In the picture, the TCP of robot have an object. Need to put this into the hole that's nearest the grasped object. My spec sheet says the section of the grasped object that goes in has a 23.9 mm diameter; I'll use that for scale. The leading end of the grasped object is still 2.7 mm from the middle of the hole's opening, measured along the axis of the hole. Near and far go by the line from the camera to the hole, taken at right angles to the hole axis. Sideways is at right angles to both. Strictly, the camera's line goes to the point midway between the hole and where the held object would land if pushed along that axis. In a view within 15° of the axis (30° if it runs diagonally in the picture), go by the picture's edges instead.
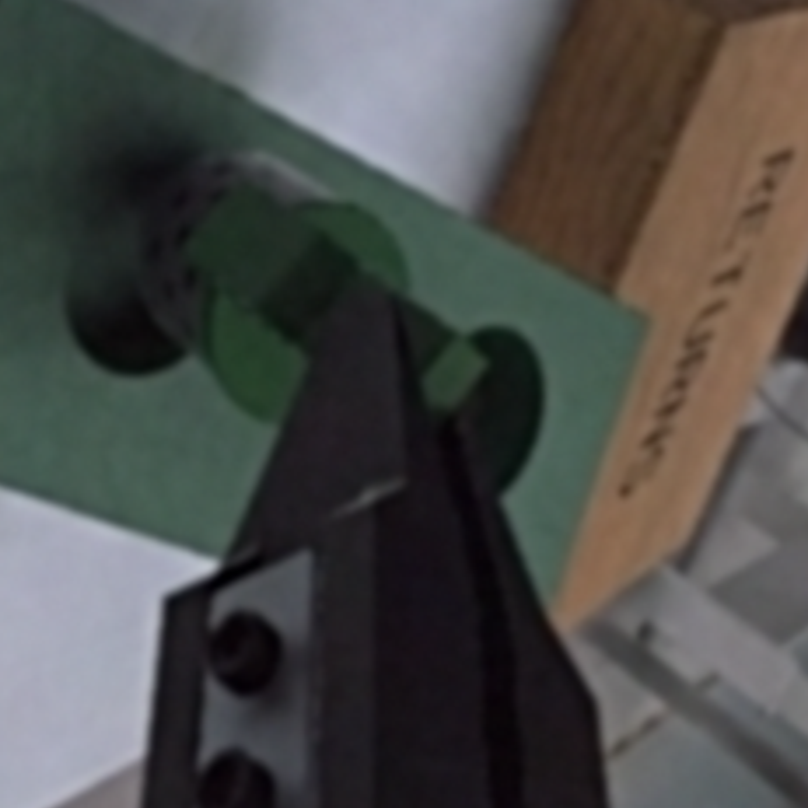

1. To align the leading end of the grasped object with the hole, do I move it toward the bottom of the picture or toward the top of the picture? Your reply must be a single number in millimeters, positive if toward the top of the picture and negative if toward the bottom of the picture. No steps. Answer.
-6.4

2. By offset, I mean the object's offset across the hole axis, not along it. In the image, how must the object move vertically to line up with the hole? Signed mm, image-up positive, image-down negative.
-6.4 mm

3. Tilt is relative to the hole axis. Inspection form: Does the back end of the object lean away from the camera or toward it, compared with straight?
The back end leans 10.6° toward the camera.

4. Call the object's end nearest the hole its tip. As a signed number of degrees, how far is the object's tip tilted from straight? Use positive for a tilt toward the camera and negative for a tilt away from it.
-10.6°

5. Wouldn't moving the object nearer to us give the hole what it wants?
Yes

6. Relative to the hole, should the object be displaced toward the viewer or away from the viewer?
Toward the viewer

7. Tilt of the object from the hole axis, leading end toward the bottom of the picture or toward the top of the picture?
Up
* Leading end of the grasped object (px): (211, 235)
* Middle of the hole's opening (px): (154, 269)
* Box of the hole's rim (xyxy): [63, 161, 238, 378]
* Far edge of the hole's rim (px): (228, 300)
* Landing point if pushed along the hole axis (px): (198, 230)
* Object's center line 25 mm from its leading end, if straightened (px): (345, 290)
